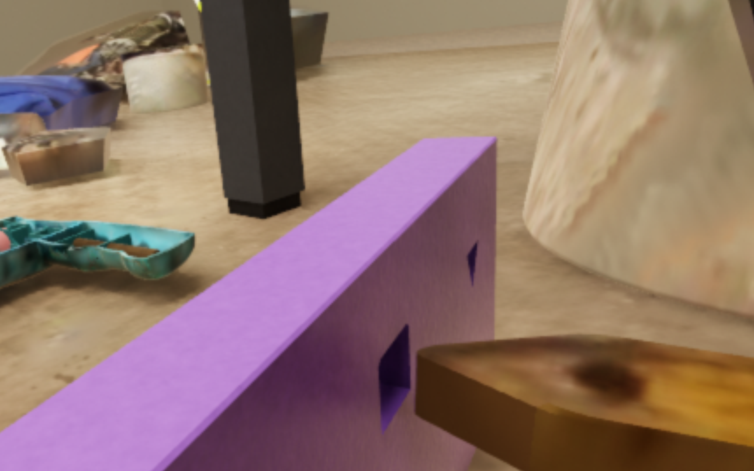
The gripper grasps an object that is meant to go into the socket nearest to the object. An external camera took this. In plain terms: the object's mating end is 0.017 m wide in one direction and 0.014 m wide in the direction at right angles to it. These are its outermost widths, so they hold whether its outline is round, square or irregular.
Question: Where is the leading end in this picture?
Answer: (415, 379)
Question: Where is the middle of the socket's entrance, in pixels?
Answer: (395, 376)
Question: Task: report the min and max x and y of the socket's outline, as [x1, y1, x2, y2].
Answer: [378, 320, 410, 436]
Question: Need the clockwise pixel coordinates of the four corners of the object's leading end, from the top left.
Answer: (418, 343), (416, 405), (411, 416), (414, 352)
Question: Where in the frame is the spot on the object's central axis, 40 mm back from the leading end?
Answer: (668, 425)
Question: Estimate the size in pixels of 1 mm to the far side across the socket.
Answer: 1.5
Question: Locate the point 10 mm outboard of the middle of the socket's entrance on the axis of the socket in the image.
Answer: (448, 384)
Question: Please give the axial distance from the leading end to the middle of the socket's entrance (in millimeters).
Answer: 4.5 mm
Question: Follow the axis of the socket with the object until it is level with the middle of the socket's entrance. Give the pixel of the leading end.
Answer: (391, 376)
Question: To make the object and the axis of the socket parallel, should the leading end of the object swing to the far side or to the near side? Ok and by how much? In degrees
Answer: Far side, 5.3°
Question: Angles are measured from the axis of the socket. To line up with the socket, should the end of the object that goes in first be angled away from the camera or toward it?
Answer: away
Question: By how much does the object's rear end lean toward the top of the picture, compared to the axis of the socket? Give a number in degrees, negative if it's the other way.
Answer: -1.3
